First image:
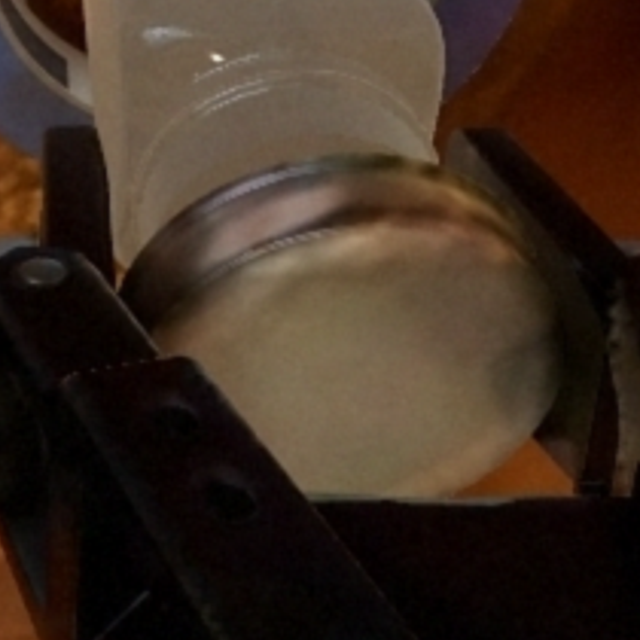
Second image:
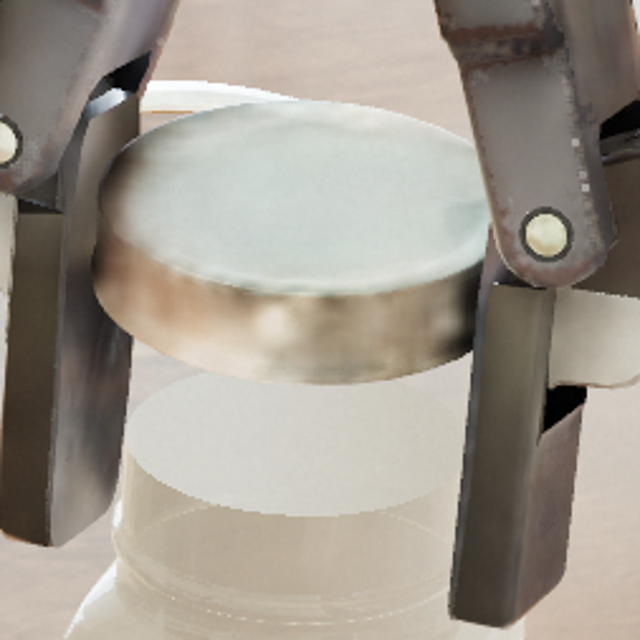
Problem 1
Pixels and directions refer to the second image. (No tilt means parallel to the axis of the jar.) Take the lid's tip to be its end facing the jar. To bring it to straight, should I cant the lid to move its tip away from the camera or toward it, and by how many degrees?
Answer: Tip toward the camera, 4°

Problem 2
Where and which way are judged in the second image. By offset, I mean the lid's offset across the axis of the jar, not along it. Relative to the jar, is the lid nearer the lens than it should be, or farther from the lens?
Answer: Farther
